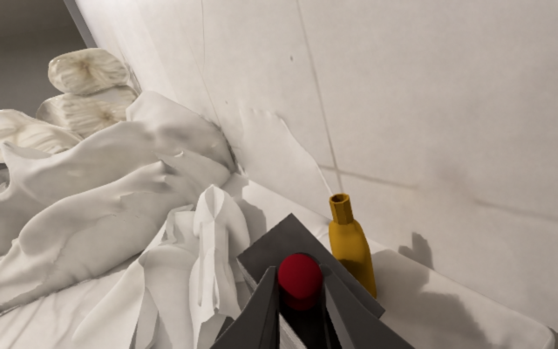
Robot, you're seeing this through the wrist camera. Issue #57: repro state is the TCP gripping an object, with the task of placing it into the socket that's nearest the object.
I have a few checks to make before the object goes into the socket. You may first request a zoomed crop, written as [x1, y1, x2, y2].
[220, 199, 370, 349]
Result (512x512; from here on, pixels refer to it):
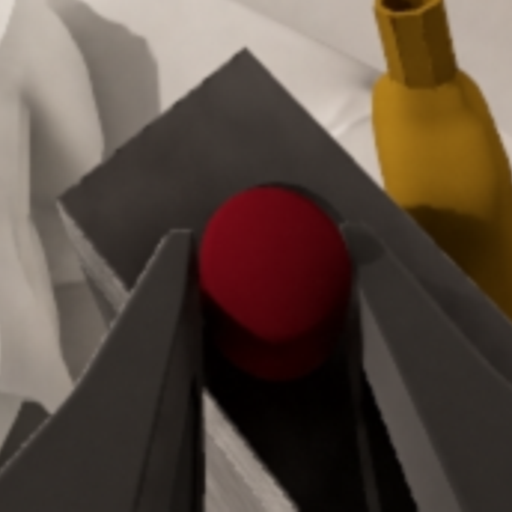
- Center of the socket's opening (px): (283, 259)
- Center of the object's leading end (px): (270, 299)
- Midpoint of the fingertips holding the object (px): (268, 267)
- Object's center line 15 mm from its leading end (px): (283, 277)
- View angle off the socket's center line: 14 degrees
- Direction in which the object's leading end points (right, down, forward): [-0.03, 0.52, 0.85]
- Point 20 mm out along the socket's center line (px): (304, 218)
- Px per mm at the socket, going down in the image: 8.2

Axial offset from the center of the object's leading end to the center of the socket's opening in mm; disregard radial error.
Unclear from nearly end-on: roughly 0 to 7 mm. A side view would settle it.
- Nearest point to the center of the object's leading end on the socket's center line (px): (286, 253)
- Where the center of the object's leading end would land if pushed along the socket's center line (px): (268, 304)
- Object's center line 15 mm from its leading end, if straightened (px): (285, 273)

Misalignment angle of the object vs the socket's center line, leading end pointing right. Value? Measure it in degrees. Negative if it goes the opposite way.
+1

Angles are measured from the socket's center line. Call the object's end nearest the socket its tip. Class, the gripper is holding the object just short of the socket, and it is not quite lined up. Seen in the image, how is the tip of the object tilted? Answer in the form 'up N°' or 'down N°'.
up 2°

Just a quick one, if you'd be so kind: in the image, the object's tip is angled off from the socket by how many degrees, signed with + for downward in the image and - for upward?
-2°

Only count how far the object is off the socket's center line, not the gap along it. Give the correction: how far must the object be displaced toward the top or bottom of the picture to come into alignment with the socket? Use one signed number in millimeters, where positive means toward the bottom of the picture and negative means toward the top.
-5.4 mm

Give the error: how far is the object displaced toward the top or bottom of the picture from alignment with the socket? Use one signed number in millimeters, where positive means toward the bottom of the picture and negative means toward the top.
+5.4 mm
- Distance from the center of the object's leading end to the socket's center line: 5.8 mm
